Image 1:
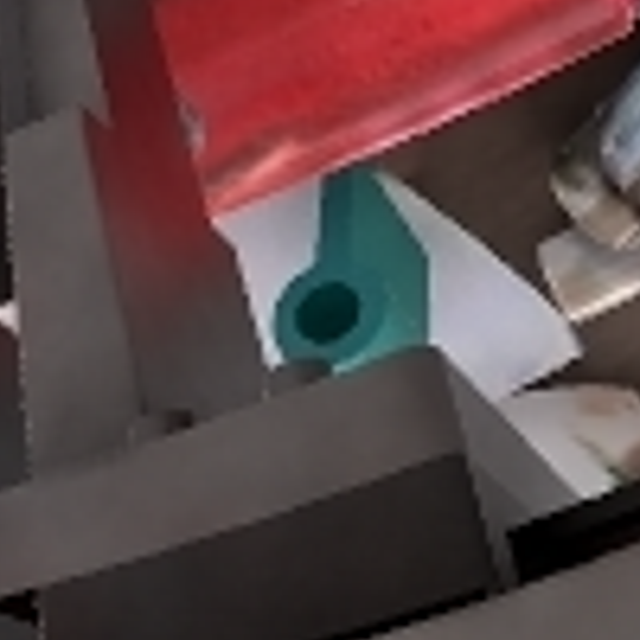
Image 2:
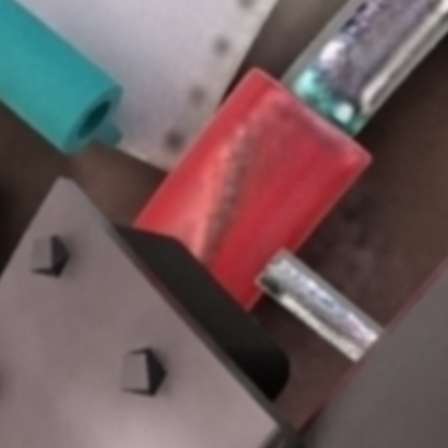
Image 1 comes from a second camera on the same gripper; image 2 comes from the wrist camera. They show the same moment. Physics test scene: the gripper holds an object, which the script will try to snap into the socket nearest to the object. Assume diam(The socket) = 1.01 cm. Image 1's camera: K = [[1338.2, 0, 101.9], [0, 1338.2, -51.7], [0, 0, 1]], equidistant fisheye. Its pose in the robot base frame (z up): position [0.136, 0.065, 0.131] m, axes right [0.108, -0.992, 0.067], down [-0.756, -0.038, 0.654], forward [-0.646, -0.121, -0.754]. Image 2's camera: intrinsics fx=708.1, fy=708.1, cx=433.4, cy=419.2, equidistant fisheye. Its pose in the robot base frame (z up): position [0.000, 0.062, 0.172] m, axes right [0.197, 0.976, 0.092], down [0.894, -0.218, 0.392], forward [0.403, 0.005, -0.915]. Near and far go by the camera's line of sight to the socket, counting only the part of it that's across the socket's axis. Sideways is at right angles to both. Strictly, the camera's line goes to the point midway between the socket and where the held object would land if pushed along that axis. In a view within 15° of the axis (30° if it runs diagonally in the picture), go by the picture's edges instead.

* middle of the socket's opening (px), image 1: (328, 312)
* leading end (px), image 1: (173, 143)
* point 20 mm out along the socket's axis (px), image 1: (272, 245)
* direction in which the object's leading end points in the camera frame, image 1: [0.50, 0.64, 0.58]
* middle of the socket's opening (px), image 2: (93, 120)
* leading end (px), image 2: (268, 264)
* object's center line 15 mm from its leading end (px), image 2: (325, 310)
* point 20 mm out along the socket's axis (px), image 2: (164, 178)
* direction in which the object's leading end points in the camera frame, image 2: [-0.73, -0.58, -0.35]
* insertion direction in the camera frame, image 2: [-0.73, -0.60, -0.33]
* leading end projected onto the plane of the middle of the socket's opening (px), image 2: (91, 117)
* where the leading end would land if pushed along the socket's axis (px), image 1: (326, 326)
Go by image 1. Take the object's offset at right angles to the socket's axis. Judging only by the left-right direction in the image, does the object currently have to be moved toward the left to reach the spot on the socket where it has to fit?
No
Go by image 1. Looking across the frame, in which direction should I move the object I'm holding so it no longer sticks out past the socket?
To the right.
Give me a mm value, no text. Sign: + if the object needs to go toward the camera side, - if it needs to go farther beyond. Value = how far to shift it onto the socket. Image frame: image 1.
-2
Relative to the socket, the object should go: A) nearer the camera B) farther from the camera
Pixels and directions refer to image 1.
B
